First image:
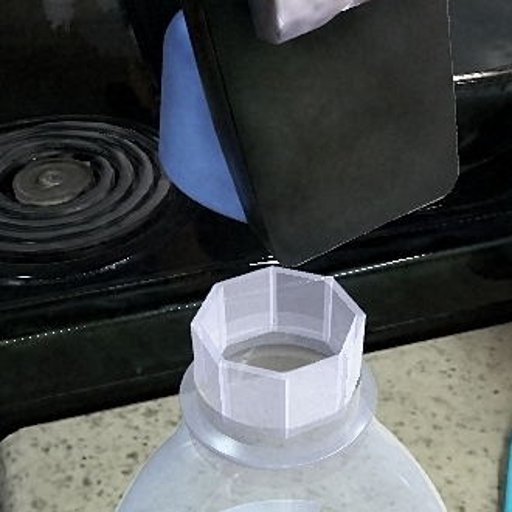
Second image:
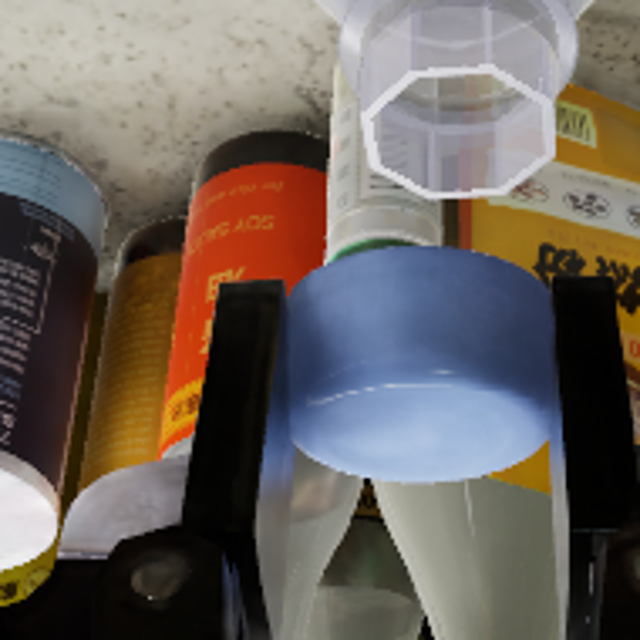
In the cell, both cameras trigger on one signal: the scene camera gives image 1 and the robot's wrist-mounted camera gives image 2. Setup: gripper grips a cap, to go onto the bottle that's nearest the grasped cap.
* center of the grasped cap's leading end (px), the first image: (290, 162)
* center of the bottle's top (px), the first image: (278, 319)
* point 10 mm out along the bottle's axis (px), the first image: (277, 265)
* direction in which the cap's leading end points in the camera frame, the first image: [-0.12, 0.69, 0.71]
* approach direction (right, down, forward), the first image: [0.00, 0.66, 0.75]
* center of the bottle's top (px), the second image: (459, 135)
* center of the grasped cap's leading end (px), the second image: (420, 314)
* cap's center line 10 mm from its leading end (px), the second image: (420, 391)
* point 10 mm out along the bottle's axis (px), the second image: (460, 193)
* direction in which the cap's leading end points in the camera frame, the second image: [-0.01, -0.84, 0.55]
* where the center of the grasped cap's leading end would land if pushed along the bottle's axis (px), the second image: (420, 134)
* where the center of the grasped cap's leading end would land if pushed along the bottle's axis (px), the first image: (289, 340)
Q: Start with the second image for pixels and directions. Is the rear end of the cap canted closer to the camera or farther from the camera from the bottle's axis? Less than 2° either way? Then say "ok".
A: farther
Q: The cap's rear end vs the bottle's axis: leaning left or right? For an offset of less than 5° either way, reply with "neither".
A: neither
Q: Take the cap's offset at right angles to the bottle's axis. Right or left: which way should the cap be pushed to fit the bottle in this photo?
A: It should be pushed to the right.
